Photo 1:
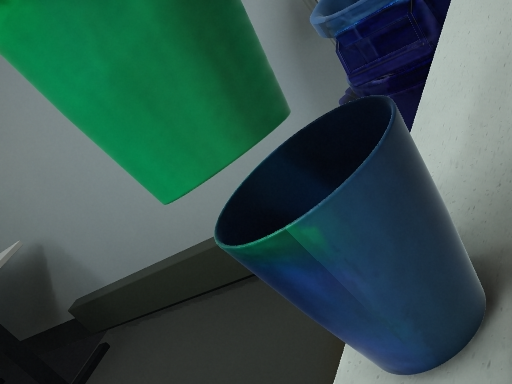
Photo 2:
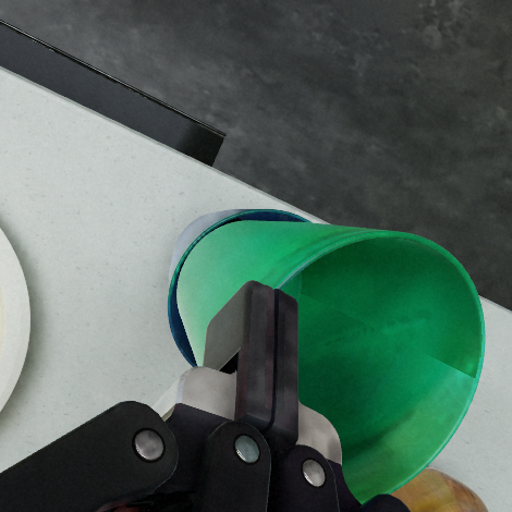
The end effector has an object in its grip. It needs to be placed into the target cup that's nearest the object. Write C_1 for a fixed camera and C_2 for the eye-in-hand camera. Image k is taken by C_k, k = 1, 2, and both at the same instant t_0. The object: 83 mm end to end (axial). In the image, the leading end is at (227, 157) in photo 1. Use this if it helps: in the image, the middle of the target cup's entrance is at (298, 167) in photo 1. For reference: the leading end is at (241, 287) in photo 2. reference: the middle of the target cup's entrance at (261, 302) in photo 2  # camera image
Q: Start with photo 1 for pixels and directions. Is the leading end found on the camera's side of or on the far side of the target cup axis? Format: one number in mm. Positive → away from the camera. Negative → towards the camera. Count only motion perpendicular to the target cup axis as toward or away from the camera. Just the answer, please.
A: -10.8
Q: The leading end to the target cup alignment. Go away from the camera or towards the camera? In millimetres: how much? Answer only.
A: 10.8 mm away
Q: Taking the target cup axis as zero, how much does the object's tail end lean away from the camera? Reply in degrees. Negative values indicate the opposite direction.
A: +9
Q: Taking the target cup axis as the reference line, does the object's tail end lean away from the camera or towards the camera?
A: Away
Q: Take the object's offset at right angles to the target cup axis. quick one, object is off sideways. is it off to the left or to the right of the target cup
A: to the left
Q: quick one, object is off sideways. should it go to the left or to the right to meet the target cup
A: to the right
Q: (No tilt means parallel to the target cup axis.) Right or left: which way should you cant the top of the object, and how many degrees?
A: Left, 4 degrees
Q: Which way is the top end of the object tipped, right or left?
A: It's tipped right.
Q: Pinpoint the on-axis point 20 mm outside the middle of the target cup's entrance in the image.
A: (263, 124)
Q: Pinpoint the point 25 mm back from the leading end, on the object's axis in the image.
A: (181, 94)
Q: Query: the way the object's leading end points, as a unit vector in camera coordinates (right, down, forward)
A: [0.58, 0.80, 0.15]
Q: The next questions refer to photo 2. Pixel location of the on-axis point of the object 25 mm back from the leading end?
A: (270, 308)
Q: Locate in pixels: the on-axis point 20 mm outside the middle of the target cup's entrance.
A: (275, 317)
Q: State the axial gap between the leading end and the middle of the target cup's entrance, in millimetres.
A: 21.7
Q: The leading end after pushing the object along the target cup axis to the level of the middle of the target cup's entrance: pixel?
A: (228, 273)
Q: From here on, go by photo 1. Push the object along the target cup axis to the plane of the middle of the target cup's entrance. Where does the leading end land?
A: (268, 205)
